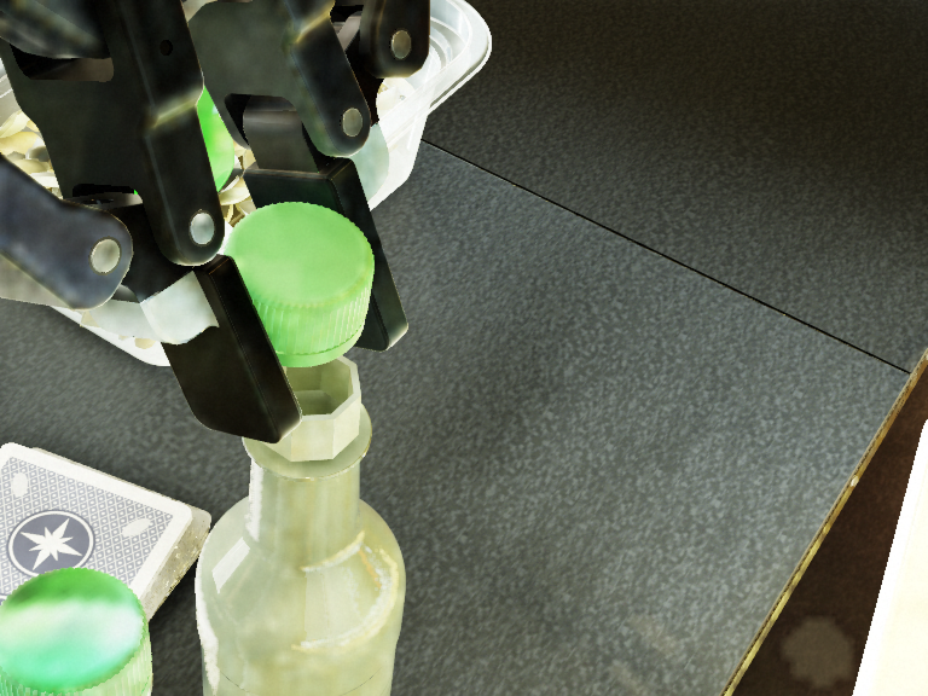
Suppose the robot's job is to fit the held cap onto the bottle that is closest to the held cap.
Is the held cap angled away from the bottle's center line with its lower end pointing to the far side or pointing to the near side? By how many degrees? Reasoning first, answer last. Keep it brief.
If it were straight, the held cap would be seen about 44° from end-on
It's seen about 41° from end-on
Its rear end leans 44 - 41 = 3° to the near side, so its lower end points to the far side
Answer: far side, 3°
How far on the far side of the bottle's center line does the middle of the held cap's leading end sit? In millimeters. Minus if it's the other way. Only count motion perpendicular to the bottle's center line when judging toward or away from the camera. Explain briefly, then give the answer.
Lower end at x=292, y=311, bottle at x=308, y=381
Gap along the axis ≈ 27.1 mm
Pushed straight on, it lands at x=290, y=410
Its miss has a component of 28.6 px to the near side
Scale that way ≈ 3.87 px/mm
Offset = 28.6 / 3.87 = 7.4 mm
Answer: -7.4
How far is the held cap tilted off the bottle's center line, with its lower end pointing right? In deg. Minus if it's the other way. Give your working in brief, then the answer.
Lower end at x=292, y=311
10 mm back along its center line: x=297, y=274
If it were straight, that would be at x=293, y=271
The difference has a component of 4.1 px right
At about 5.74 px/mm, that's 4.1 / 5.74 = 0.7 mm
Its rear end leans asin(0.7 / 10) = 4° that way, so its lower end points left
Answer: -4
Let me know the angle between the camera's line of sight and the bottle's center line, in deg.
42°
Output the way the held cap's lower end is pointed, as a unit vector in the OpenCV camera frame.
[-0.17, 0.63, 0.75]
